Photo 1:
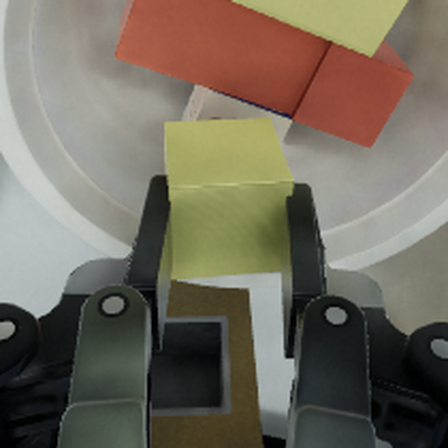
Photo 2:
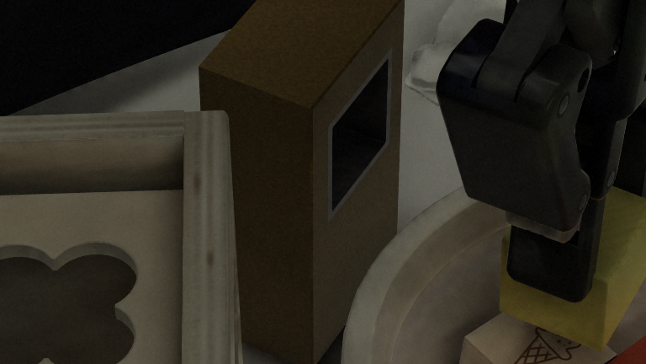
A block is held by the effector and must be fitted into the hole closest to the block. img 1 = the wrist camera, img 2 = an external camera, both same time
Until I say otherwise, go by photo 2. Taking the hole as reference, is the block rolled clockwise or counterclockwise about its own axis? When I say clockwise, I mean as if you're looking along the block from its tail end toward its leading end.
Counterclockwise
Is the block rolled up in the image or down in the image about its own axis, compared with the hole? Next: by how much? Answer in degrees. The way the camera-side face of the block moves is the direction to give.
5° down
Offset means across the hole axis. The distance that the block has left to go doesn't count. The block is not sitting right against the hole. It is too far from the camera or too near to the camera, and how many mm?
Too near to the camera, by 10.1 mm.
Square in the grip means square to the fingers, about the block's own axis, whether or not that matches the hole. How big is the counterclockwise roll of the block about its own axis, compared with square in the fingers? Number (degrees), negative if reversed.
+10
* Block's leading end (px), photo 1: x=221, y=236
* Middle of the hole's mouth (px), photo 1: x=174, y=362
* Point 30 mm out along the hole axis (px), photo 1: x=173, y=300
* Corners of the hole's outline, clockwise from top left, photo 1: x=130, y=323, x=220, y=321, x=223, y=407, x=119, y=410
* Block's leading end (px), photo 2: x=524, y=236
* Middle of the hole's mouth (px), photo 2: x=360, y=135
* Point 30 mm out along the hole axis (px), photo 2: x=457, y=172
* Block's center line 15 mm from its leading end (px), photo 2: x=576, y=256
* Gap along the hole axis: 56.6 mm
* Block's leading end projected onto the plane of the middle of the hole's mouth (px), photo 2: x=335, y=163
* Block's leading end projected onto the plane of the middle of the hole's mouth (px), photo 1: x=216, y=363
